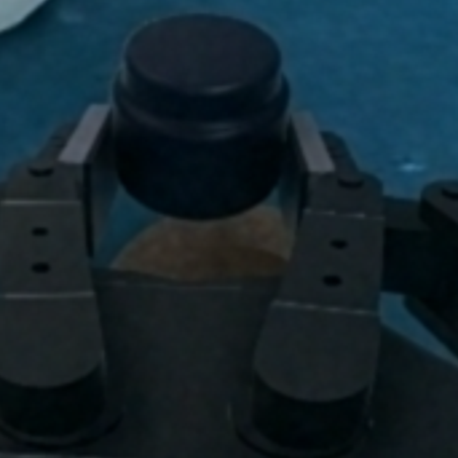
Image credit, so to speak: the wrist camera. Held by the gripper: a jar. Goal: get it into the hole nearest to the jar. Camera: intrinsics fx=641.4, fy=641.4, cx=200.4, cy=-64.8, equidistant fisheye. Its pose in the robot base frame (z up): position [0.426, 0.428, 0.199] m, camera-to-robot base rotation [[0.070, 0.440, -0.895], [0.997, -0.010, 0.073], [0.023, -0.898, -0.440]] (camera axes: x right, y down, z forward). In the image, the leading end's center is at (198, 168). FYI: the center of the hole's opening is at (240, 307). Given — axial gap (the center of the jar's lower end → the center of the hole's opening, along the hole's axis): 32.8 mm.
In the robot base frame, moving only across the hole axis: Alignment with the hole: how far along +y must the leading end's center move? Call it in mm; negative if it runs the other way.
10.2
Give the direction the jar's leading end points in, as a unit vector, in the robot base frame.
[0.12, -0.02, -0.99]
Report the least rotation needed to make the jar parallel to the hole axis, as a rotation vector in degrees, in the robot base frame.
[1, 7, 0]
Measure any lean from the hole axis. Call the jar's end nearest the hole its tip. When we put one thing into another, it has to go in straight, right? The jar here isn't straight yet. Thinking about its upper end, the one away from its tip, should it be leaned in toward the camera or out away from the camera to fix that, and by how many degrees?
In toward the camera, 6.7 degrees.
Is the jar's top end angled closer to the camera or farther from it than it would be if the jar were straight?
It's angled farther from the camera.
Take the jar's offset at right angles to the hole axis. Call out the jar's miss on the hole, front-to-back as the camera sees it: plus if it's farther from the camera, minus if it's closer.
+19.3 mm
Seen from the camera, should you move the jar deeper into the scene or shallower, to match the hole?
Shallower
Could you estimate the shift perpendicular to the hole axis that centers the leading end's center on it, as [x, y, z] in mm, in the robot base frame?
[21.1, 10.2, 0.0]
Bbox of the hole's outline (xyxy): [160, 246, 320, 376]
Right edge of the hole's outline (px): (320, 310)
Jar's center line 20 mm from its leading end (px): (200, 101)
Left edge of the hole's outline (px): (161, 301)
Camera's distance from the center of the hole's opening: 17.4 cm
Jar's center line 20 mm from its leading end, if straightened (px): (200, 108)
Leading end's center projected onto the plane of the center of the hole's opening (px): (195, 246)
